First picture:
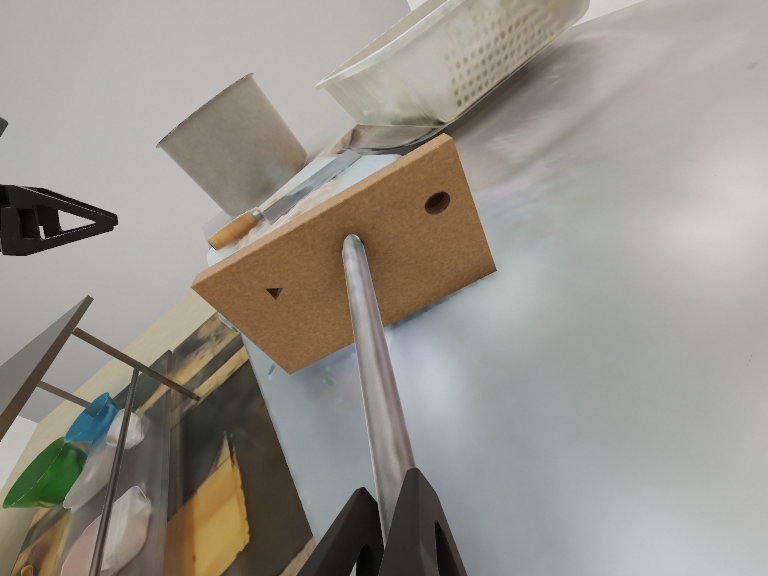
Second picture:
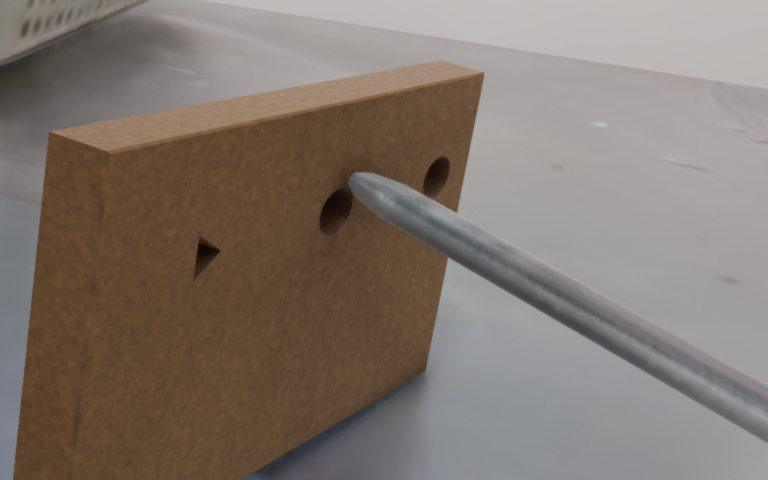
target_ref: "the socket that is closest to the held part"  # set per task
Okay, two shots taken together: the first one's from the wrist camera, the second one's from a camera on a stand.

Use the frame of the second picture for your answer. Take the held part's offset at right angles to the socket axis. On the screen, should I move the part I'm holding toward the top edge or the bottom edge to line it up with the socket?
bottom
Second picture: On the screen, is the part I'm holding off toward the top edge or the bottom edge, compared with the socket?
top
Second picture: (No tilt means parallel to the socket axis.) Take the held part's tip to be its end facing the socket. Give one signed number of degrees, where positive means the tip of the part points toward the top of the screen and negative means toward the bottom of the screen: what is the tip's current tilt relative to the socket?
10
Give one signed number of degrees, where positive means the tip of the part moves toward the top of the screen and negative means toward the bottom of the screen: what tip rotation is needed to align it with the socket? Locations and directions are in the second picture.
-10
